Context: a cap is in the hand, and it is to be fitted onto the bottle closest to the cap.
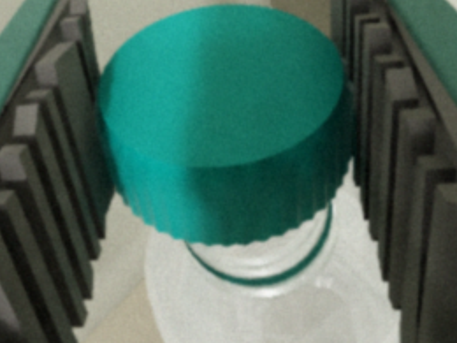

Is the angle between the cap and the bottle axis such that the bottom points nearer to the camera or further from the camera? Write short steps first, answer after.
Bottom at (226, 140)
10 mm back along its center line: (218, 84)
If it were straight, that would be at (212, 109)
The difference has a component of 22.7 px further from the camera
At about 7.37 px/mm, that's 22.7 / 7.37 = 3.1 mm
Its tail end leans asin(3.1 / 10) = 18° that way, so its bottom points nearer to the camera
=> Nearer
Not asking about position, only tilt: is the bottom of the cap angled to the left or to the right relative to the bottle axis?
Left
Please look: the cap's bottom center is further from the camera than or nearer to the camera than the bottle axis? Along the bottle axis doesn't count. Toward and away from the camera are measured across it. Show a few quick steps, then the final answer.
Bottom at (226, 140), bottle at (243, 185)
Gap along the axis ≈ 27.9 mm
Pushed straight on, it lands at (252, 199)
Its miss has a component of 16.8 px nearer to the camera
Scale that way ≈ 5.63 px/mm
Offset = 16.8 / 5.63 = 3.0 mm
=> Nearer
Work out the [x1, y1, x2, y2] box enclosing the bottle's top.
[168, 113, 326, 268]
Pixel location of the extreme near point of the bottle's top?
(278, 263)
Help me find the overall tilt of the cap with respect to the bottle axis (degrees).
21 degrees
